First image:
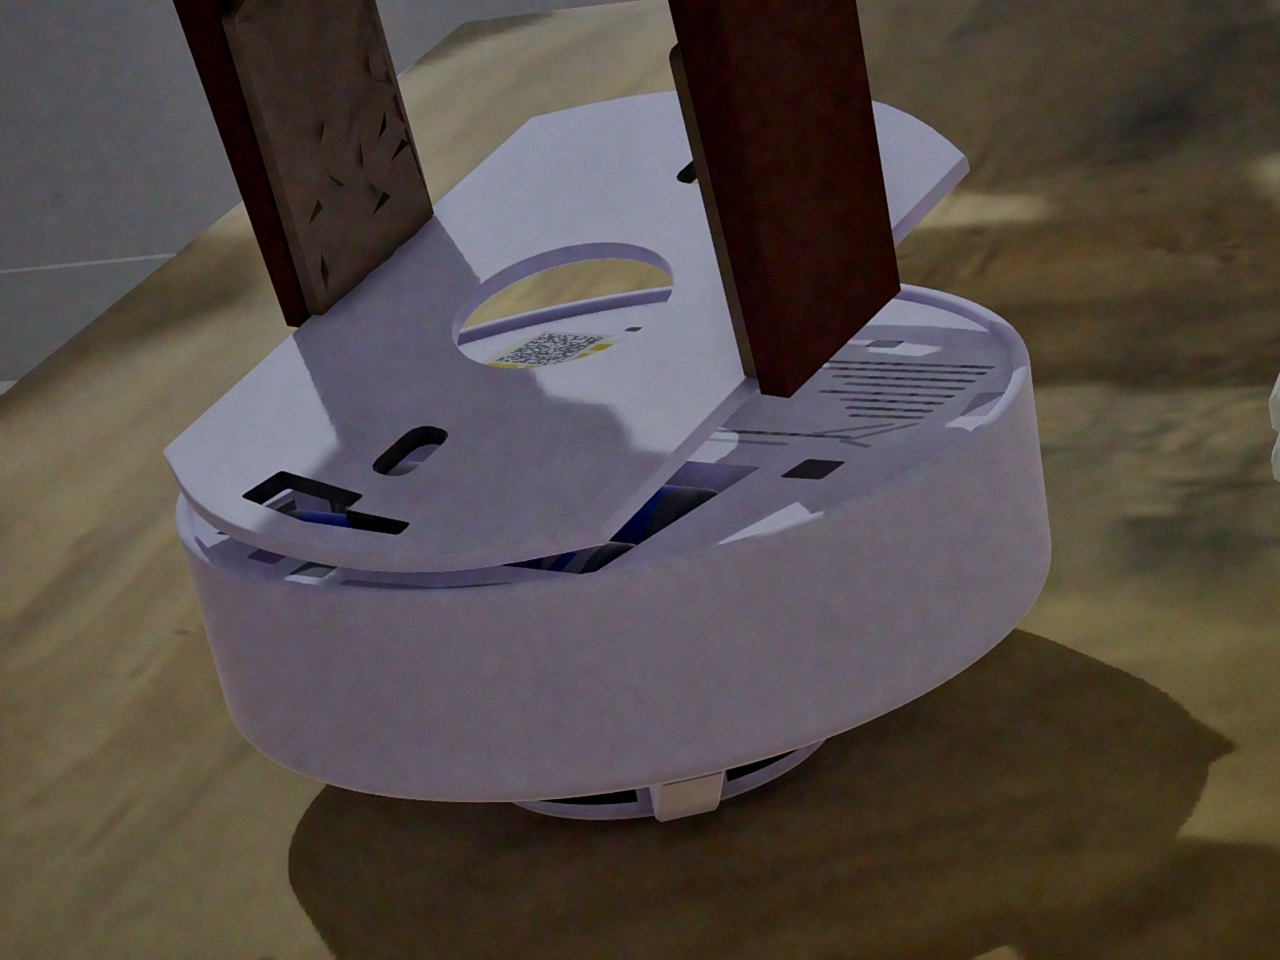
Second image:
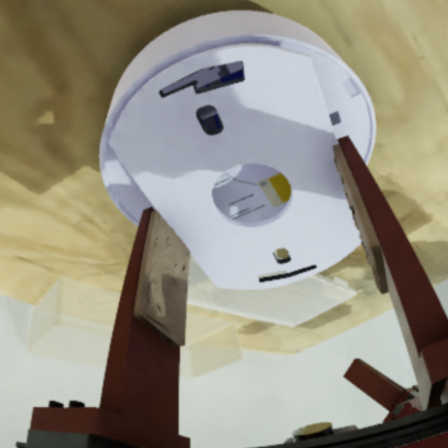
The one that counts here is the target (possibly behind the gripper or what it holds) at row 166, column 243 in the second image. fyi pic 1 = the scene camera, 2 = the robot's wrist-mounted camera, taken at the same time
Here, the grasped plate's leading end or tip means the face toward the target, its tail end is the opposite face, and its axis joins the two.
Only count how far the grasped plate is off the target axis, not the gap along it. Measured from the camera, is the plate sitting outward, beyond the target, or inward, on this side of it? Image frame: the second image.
Inward

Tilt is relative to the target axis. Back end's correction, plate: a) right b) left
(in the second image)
a

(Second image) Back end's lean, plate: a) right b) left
b

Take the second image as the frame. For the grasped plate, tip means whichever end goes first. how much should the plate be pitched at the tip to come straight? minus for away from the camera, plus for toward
+11.4°

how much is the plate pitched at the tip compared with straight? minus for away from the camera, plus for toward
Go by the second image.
-11.4°

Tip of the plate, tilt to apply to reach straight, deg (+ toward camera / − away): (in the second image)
11.4°
